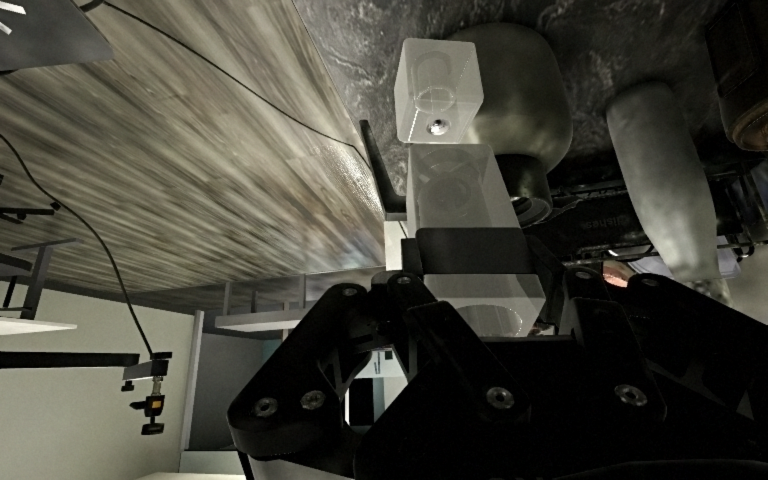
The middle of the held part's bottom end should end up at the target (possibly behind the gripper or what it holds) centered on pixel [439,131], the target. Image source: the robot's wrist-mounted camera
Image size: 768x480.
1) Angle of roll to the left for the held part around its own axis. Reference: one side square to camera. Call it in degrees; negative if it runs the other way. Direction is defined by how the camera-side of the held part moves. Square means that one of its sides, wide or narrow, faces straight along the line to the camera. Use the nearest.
-15

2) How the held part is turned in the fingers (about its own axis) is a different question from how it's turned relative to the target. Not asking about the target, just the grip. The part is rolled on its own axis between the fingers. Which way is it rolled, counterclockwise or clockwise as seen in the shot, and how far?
Clockwise, 3°

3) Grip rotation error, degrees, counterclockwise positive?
-3°

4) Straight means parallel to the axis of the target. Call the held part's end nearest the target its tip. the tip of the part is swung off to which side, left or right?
left

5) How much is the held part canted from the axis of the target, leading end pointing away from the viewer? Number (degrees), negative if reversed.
24

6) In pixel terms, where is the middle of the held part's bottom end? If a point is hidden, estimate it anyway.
(445, 176)

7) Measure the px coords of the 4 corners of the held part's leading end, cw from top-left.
(409, 143), (492, 142), (477, 205), (405, 205)

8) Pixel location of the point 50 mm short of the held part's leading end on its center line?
(456, 235)

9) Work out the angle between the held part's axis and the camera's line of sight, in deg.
38 deg

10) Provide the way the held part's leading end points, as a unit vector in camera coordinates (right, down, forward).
[0.00, -0.73, 0.68]

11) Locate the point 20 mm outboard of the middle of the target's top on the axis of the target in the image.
(442, 158)

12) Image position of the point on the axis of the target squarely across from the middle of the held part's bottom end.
(444, 177)

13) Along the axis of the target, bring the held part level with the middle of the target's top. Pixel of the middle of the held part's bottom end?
(440, 130)

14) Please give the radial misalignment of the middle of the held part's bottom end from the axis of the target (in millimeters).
0.7 mm
